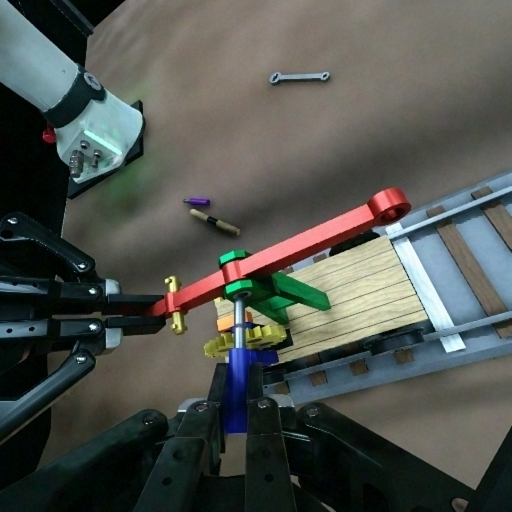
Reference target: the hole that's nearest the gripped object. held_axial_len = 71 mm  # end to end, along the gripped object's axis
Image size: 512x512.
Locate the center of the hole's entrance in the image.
x=242, y=295
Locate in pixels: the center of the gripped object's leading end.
x=239, y=298
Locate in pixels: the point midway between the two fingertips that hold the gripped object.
x=240, y=382
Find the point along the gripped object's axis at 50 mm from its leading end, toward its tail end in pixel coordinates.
x=240, y=386
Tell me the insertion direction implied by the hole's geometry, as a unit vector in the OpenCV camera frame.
[-0.22, -0.87, 0.45]
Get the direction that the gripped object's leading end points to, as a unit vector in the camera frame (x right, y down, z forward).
[-0.04, -0.85, 0.53]
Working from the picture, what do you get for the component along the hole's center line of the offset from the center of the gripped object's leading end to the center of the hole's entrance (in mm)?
1.5 mm
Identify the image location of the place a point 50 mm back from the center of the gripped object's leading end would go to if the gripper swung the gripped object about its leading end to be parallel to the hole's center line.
x=257, y=384
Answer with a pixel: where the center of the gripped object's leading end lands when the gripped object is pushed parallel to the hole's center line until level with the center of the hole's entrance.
x=239, y=296
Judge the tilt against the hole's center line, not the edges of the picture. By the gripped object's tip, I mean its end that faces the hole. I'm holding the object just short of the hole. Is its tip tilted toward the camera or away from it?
Away from the camera.
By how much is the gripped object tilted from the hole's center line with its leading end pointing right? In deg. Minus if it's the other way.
10.5
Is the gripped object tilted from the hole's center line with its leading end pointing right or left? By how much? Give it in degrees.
right, 10.5°
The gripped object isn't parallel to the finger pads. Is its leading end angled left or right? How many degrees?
0.0°
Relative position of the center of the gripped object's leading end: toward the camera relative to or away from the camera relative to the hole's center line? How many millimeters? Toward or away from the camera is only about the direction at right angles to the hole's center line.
away, 1.6 mm
